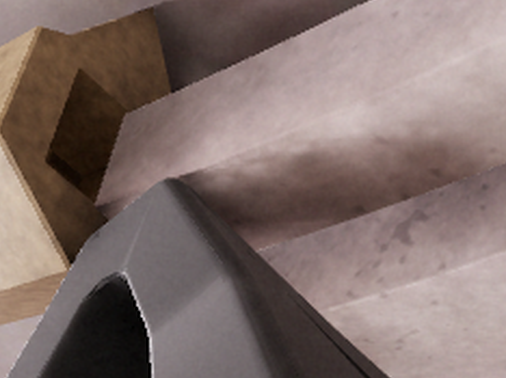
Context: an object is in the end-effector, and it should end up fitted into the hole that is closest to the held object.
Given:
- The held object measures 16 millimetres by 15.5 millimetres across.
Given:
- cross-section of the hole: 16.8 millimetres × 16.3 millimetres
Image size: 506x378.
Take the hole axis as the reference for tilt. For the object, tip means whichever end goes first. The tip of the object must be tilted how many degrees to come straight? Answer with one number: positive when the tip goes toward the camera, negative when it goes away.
+2°
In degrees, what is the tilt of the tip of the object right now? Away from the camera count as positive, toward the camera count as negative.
+2°
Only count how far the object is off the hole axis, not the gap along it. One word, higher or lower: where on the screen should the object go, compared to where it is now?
higher
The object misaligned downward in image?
Yes
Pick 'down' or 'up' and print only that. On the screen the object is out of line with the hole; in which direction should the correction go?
up
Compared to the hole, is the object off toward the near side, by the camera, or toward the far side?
Toward the far side, 3.0 mm.
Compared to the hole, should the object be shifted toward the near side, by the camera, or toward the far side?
Toward the near side, 3.0 mm.
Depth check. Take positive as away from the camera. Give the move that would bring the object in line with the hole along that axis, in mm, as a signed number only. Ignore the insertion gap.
-3.0
